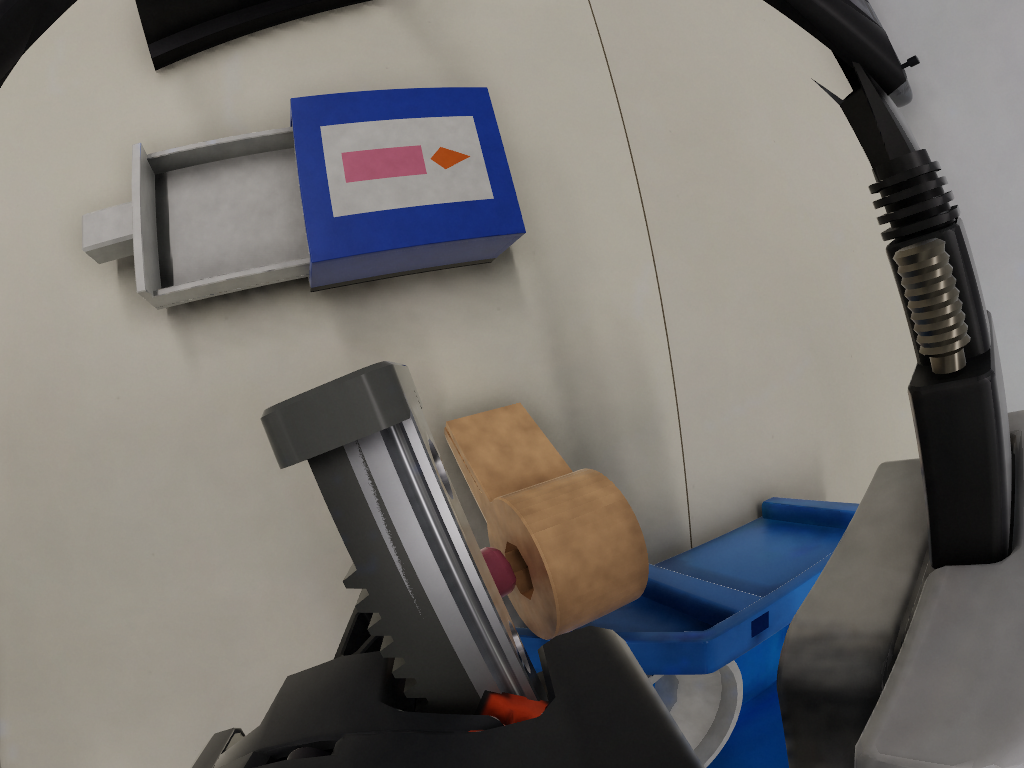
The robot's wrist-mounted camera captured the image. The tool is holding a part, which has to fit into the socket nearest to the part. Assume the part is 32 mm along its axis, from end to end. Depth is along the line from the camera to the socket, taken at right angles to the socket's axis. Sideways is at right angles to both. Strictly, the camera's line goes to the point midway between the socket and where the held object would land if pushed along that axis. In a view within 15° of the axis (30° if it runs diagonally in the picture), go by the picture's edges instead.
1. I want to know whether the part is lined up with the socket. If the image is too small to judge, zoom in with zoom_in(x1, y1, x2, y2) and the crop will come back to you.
zoom_in(440, 510, 580, 650)
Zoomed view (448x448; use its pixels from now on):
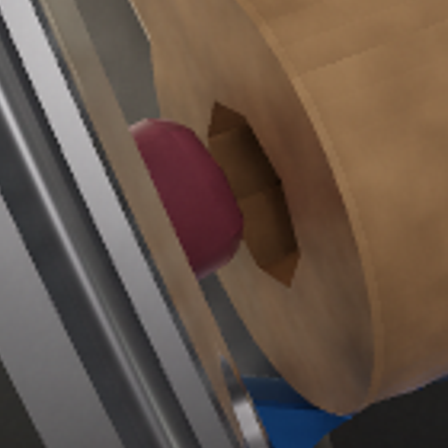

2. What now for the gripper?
Swing the part's tail end 9 degrees toward the top of the picture, pivoting on its leading end. Shift the part 2 mm toward the bottom of the picture and 2 mm to the near side. Then slide it straight in.

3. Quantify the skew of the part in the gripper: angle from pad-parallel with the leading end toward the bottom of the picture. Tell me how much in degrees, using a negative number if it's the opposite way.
0

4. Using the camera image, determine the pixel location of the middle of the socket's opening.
(251, 194)

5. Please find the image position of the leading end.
(206, 180)

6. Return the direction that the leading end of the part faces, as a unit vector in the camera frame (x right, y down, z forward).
[0.83, -0.35, 0.44]

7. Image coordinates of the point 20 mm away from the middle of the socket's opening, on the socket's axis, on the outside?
(26, 275)

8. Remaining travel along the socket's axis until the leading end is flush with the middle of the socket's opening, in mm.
3 mm

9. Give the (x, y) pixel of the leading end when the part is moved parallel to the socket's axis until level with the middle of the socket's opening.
(235, 169)

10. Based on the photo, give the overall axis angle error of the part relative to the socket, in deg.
9
